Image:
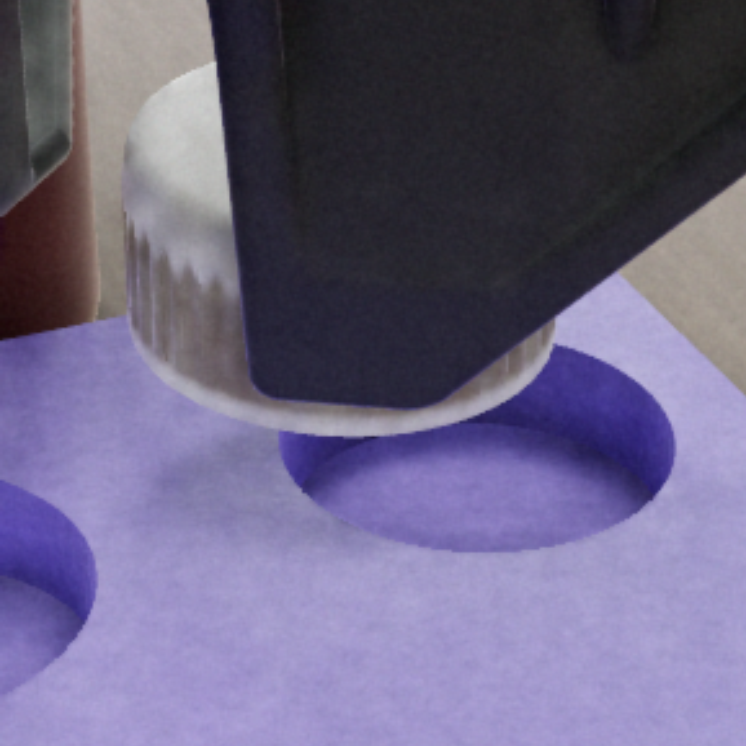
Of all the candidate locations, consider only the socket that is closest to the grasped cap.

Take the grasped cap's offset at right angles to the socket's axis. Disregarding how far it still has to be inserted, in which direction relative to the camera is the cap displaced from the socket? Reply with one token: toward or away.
toward
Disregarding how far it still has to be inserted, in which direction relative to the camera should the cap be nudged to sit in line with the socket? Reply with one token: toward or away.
away
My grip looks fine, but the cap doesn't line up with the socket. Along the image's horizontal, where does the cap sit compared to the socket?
To the left of it.
